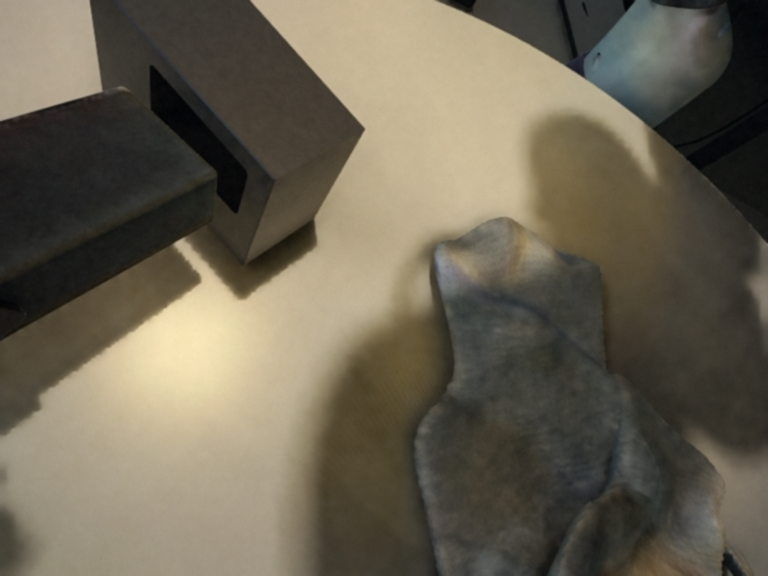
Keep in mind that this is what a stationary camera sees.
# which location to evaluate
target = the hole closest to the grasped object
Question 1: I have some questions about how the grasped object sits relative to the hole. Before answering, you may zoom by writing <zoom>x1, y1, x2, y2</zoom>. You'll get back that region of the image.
<zoom>0, 0, 410, 410</zoom>
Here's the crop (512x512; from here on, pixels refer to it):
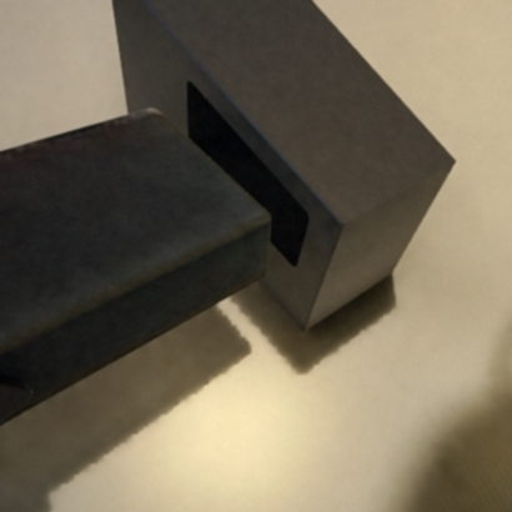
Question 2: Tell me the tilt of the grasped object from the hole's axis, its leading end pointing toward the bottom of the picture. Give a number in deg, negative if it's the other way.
+1
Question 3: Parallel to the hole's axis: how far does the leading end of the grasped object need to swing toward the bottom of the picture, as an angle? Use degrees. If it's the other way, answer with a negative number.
-1
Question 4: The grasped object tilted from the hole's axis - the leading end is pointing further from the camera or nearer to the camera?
further
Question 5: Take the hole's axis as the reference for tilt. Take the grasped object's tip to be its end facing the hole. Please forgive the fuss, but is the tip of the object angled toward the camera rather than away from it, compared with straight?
No
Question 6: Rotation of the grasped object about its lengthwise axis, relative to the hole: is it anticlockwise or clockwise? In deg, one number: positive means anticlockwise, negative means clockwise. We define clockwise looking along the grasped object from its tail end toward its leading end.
+9
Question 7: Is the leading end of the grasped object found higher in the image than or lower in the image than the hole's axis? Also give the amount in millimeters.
0 mm
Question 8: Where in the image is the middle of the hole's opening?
(245, 180)
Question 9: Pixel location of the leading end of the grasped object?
(216, 193)
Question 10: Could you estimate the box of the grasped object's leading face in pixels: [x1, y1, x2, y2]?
[155, 103, 276, 274]
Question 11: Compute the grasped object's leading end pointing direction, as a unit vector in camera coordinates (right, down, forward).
[0.58, -0.54, 0.61]
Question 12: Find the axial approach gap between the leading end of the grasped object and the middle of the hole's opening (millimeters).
10 mm
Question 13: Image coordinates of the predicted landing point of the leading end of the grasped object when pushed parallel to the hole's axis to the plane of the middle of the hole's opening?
(245, 179)
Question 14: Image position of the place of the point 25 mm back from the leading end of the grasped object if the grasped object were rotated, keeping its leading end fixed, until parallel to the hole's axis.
(136, 228)
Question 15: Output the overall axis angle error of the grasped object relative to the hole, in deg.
4°
